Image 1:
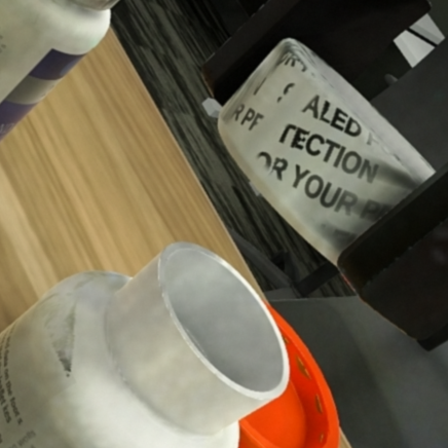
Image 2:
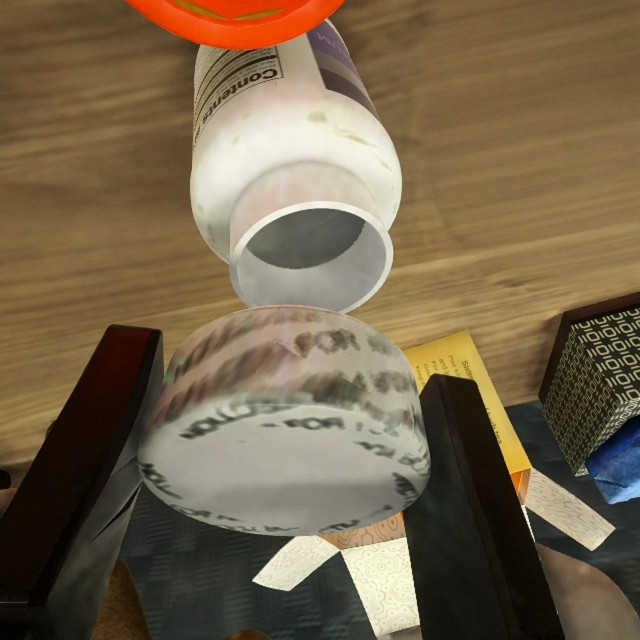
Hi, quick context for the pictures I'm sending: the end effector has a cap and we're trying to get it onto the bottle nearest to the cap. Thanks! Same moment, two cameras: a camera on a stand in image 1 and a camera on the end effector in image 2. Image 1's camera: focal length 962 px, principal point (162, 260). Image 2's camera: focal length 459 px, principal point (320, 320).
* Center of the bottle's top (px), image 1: (226, 317)
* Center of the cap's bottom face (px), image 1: (301, 204)
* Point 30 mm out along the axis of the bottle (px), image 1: (367, 213)
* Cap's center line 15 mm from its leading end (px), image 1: (371, 135)
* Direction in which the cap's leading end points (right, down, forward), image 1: [-0.67, 0.68, 0.31]
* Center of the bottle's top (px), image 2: (312, 270)
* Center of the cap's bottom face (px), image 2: (293, 385)
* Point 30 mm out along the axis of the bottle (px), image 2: (342, 411)
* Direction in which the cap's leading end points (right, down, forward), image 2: [0.02, -0.71, 0.71]
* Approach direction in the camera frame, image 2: [-0.16, -0.76, 0.63]
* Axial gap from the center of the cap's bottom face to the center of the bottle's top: 22.6 mm
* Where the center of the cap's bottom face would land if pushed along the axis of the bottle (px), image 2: (279, 286)
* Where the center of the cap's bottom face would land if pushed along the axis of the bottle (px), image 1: (200, 283)
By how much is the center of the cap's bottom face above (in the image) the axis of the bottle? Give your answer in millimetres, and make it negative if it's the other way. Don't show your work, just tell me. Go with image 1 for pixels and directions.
+7.2
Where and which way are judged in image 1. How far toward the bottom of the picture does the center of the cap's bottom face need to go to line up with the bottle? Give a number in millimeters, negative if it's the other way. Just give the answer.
+7.2
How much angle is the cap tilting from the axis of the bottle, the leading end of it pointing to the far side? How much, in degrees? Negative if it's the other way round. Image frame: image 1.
-9
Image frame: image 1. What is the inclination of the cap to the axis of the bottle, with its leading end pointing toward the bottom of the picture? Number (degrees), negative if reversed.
+7
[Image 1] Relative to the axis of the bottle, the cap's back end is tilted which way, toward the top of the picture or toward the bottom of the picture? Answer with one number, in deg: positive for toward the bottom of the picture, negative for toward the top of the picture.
-7
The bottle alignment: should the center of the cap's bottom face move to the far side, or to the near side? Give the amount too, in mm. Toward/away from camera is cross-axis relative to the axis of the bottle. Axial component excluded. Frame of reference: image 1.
Far side, 0.1 mm
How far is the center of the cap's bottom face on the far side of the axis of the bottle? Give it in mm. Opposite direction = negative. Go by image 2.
+2.6
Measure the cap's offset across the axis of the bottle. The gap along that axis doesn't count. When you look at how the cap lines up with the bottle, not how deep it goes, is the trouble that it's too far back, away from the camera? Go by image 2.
Yes
